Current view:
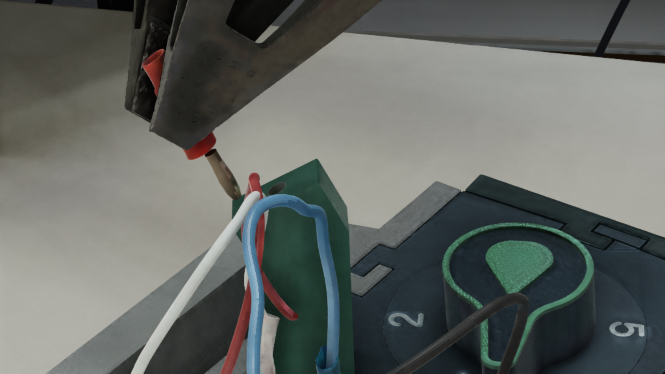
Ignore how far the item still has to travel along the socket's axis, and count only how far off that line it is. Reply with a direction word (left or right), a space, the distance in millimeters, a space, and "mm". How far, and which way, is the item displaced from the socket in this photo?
left 9.8 mm

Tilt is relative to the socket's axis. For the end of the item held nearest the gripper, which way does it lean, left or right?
right

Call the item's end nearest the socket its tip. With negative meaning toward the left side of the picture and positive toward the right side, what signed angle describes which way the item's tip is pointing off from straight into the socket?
-3°

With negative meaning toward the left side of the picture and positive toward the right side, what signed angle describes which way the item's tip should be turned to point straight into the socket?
+3°

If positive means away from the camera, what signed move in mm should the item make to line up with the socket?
+1.5 mm

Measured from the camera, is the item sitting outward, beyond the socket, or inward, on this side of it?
Inward

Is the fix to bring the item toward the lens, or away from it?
Away from the lens, 1.5 mm.
